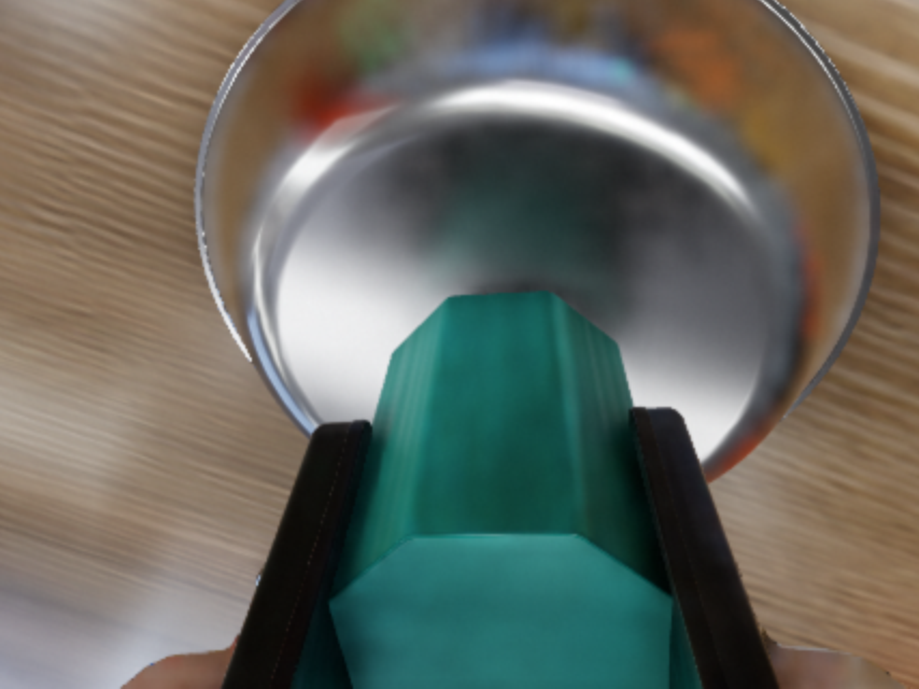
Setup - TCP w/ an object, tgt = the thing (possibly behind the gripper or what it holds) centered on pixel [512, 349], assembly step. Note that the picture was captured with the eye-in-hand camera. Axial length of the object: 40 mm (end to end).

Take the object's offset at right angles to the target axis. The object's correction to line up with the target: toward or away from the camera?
Toward

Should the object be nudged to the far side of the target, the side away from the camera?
No

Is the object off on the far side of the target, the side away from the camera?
Yes

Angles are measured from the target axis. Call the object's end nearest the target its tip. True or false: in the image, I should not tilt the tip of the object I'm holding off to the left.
True

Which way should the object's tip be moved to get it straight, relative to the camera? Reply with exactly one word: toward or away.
toward
